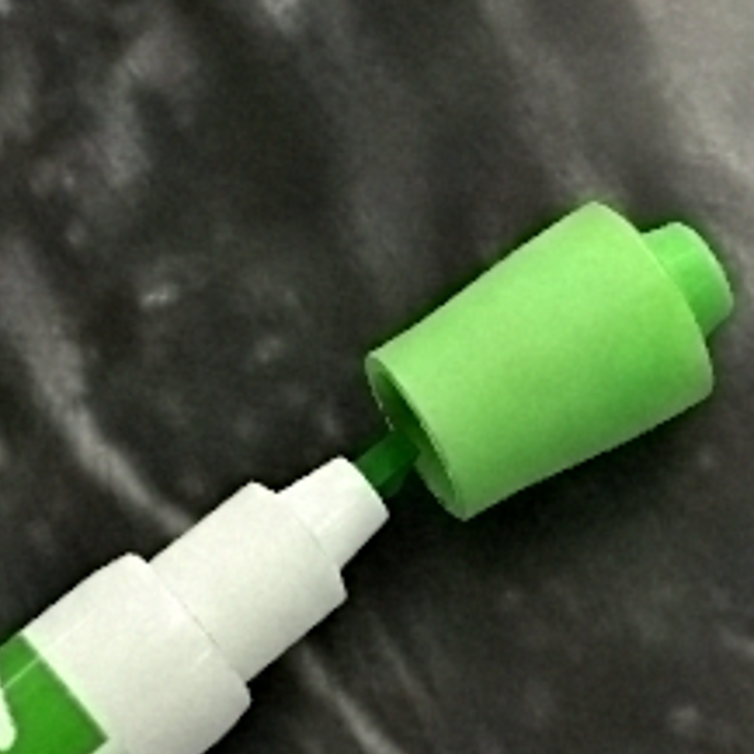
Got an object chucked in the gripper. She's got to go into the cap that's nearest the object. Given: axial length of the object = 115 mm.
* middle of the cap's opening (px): (414,438)
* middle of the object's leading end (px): (409,445)
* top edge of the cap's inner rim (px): (373,370)
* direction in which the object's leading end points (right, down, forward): [0.77, -0.62, 0.17]
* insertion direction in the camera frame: [0.86, -0.50, 0.12]
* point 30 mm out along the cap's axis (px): (94,628)
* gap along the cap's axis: 0.5 mm
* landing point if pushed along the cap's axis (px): (415,442)
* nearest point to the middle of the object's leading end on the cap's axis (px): (409,441)
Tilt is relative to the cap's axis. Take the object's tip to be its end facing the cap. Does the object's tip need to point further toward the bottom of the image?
Yes
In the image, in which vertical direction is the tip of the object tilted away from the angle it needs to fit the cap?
Up
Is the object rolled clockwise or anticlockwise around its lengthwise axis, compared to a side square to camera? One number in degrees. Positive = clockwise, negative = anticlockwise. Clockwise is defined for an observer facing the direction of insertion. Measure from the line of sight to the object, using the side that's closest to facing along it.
-16
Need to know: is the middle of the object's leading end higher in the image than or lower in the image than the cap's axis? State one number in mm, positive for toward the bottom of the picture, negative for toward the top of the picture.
+0.3
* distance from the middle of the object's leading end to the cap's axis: 0.5 mm
